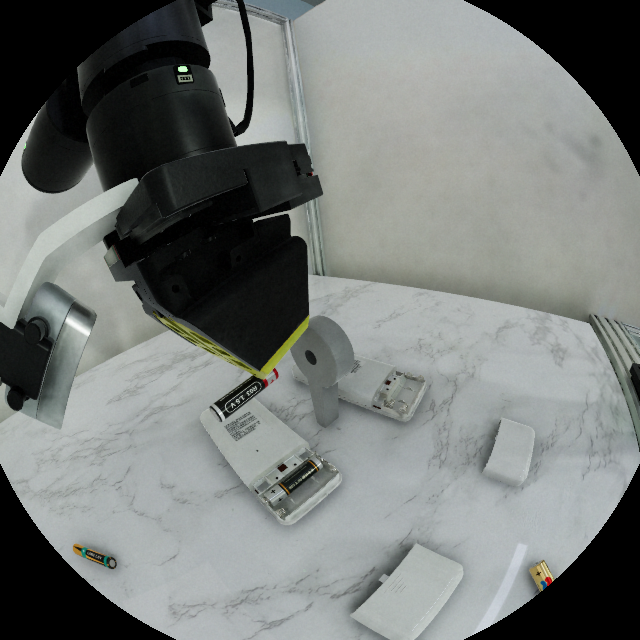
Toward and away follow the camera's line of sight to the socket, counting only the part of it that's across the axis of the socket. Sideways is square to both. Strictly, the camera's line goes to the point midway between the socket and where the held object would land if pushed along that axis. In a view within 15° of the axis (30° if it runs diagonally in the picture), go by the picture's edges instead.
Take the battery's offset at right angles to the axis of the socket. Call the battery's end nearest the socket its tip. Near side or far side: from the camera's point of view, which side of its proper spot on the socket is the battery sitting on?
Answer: Near side
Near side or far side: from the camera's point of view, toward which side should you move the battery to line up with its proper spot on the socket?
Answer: Far side
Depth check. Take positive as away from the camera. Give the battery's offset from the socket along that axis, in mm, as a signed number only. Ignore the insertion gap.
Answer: -3.6
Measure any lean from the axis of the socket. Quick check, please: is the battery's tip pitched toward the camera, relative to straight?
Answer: No
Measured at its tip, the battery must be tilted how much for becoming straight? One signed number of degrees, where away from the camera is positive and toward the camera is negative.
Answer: -8°
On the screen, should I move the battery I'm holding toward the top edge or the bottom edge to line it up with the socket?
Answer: bottom
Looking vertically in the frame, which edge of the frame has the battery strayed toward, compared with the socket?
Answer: The top edge
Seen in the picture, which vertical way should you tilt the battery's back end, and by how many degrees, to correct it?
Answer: Up, 6°
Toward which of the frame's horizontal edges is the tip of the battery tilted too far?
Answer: Toward the top edge
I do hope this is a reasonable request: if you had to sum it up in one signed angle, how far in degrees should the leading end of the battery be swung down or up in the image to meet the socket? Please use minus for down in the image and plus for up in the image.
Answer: -6°
